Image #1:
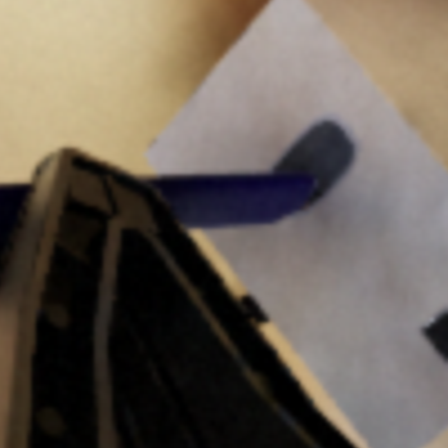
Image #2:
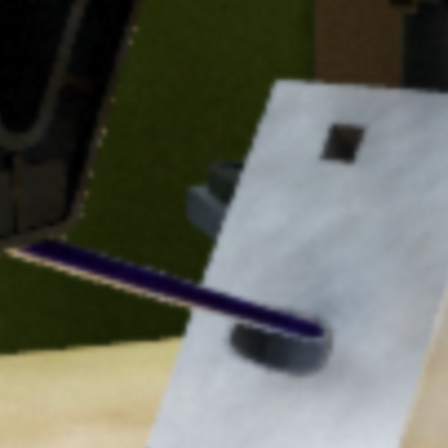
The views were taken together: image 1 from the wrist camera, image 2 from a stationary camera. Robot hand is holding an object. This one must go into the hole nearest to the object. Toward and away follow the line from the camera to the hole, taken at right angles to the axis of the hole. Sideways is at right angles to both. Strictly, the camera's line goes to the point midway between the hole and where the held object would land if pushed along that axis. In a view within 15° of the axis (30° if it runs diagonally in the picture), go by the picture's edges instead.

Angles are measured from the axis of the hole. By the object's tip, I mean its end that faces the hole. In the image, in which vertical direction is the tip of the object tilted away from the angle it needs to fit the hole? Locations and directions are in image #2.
Up

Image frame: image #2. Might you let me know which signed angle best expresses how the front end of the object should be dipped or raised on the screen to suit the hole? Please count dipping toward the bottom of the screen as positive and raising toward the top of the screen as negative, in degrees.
+9°

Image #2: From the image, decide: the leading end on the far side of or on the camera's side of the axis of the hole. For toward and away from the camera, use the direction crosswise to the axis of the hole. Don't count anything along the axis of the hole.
Camera's side

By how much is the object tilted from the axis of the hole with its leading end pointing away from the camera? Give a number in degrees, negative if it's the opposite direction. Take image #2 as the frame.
-7

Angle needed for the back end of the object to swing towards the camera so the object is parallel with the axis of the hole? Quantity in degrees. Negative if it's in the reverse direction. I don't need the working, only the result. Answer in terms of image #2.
7

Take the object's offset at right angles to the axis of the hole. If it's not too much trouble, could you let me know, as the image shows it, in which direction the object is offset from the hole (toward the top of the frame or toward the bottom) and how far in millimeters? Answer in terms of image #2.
Toward the top of the frame, 3.2 mm
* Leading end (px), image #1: [301, 196]
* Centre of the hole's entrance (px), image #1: [311, 166]
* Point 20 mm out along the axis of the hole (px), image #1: [234, 197]
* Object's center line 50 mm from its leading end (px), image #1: [86, 211]
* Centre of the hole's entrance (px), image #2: [276, 338]
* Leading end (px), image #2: [306, 330]
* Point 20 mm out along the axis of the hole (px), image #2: [199, 295]
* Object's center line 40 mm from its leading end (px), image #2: [88, 263]
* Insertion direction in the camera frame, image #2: [0.41, 0.35, 0.84]
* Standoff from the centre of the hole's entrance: 0.2 mm
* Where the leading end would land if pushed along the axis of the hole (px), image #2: [307, 330]
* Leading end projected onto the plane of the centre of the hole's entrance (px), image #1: [301, 196]
